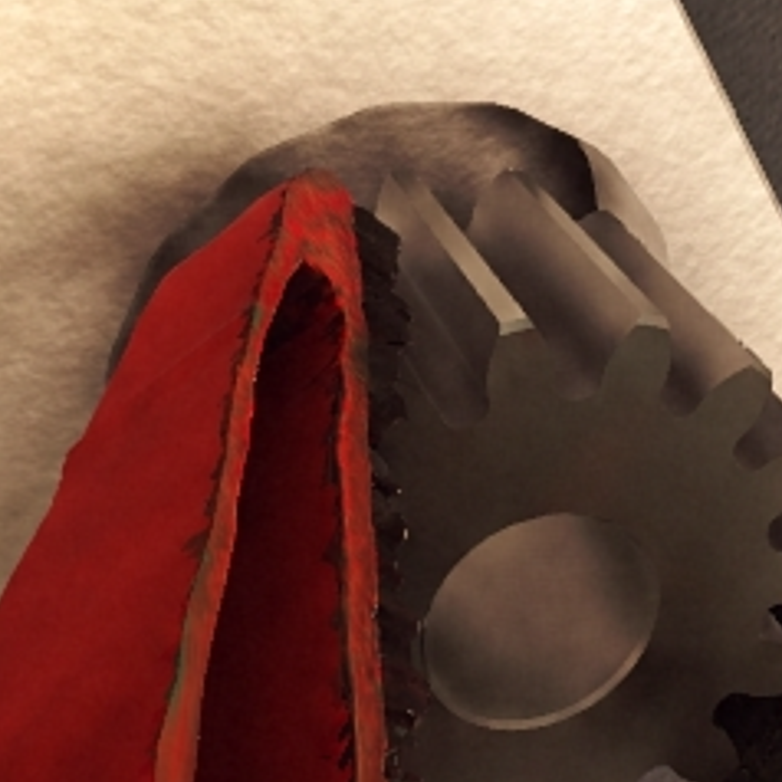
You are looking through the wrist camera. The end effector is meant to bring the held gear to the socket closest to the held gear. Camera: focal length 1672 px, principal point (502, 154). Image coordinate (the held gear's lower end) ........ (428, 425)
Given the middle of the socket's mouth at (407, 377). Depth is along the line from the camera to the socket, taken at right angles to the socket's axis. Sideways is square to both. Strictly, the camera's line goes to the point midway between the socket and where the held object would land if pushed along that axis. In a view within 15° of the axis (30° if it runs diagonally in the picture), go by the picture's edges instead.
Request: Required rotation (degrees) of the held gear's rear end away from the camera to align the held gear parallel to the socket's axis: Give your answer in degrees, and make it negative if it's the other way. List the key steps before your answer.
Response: If it were straight, the held gear would be seen about 37° from end-on
It's seen about 34° from end-on
Its rear end leans 37 - 34 = 3° closer to the camera, so its leading end points farther from the camera
Answer: 3
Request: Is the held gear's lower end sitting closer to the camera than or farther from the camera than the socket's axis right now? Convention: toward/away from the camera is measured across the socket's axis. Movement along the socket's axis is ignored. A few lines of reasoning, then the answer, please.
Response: Leading end at (428, 425), socket at (407, 377)
Gap along the axis ≈ 2.5 mm
Pushed straight in, it lands at (418, 408)
Its miss has a component of 32.1 px farther from the camera
Scale that way ≈ 10.71 px/mm
Offset = 32.1 / 10.71 = 3.0 mm
Answer: farther
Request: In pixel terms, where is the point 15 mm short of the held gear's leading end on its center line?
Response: (490, 533)
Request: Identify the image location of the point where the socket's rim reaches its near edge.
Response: (272, 144)
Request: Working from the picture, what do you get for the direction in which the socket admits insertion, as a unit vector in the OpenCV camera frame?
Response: [-0.34, -0.38, 0.86]
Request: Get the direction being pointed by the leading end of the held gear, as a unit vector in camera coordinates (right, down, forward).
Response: [-0.32, -0.34, 0.88]
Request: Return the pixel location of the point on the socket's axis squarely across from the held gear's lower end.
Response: (417, 394)
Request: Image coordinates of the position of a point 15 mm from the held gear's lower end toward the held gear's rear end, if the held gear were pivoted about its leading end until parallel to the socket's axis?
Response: (494, 541)
